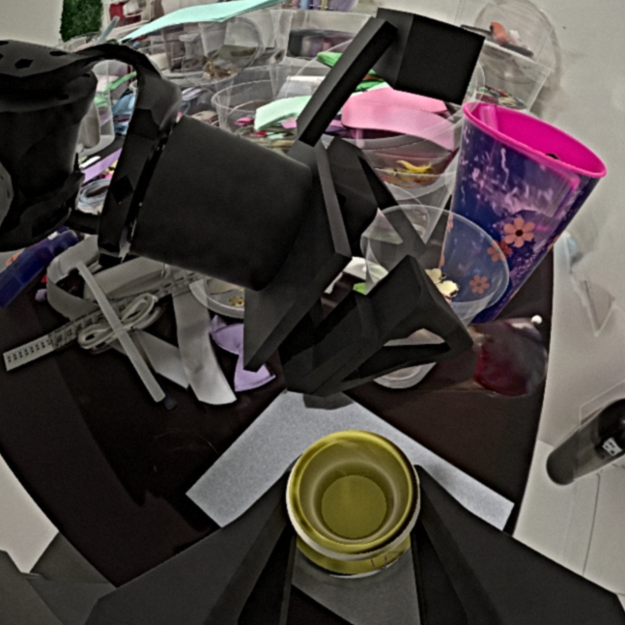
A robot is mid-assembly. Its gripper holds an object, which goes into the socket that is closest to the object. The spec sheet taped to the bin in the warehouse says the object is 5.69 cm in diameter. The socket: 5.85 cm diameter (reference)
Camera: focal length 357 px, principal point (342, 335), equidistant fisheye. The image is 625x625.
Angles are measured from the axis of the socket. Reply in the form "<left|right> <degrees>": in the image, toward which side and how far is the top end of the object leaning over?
left 9
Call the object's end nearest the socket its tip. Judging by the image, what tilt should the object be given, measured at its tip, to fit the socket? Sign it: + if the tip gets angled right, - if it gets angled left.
-9°
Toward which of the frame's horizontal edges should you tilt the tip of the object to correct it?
Toward the bottom edge
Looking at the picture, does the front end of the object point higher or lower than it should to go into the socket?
higher
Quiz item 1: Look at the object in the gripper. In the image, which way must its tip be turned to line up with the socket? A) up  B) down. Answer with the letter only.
B
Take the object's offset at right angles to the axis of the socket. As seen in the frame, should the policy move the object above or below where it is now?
Below
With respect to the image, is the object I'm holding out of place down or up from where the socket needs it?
up
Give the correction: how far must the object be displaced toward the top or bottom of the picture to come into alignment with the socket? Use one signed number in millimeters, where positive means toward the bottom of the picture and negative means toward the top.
+1.0 mm
